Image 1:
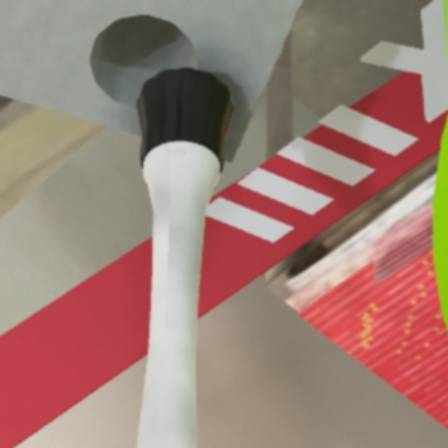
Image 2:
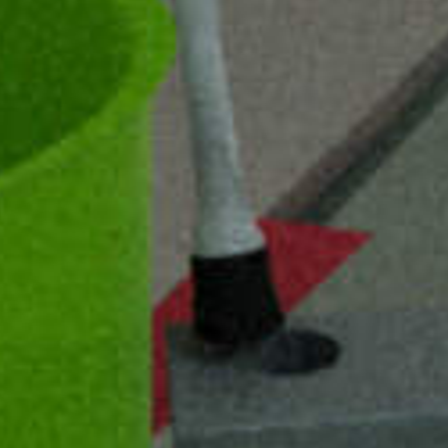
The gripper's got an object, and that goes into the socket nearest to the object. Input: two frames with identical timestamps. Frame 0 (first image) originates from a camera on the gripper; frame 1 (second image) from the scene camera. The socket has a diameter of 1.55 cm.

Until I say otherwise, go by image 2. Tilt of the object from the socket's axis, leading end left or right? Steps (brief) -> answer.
Leading end at [239, 332]
30 mm back along its center line: [211, 134]
If it were straight, that would be at [229, 145]
The difference has a component of 18.1 px left
At about 6.95 px/mm, that's 18.1 / 6.95 = 2.6 mm
Its rear end leans asin(2.6 / 30) = 5° that way, so its leading end points right
=> Right
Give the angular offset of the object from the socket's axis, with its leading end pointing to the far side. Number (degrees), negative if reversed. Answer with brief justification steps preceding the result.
If it were straight, the object would be seen about 63° from end-on
It's seen about 77° from end-on
Its rear end leans 77 - 63 = 14° to the far side, so its leading end points to the near side
=> -14
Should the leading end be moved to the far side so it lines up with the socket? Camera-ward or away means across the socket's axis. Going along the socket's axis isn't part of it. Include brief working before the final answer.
Image 2: leading end at [239, 332], socket at [289, 352]
Image 1: leading end at [185, 99], socket at [143, 63]
Let g be the gap along the axis, d the offset away from image 2's camera, and s the offset to the right in image 2
s ≈ -7.3 mm
In image 2 it looks 3.3 mm out along the axis: 0.89 g + 0.46 d + 0.01 s = 3.3
In image 1 it looks 4.3 mm out along the axis: 0.52 g + 0.83 d - 0.21 s = 4.3
Solving: g = 3.1 mm, d = 1.4 mm
=> No
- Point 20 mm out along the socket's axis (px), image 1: [134, 142]
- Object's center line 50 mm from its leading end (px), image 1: [169, 396]
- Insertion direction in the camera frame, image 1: [0.05, -0.68, 0.73]
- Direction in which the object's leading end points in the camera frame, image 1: [0.05, -0.84, 0.55]
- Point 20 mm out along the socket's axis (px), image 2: [284, 230]
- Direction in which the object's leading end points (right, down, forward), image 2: [0.10, 0.95, 0.29]
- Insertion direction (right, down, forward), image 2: [-0.01, 0.87, 0.49]
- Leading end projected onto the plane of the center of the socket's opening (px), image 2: [240, 349]
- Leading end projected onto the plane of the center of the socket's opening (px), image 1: [186, 88]
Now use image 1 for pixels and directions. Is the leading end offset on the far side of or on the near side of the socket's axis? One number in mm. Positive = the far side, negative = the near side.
3.4
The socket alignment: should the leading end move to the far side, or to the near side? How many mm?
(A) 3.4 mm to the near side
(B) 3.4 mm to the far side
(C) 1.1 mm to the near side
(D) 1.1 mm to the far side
A
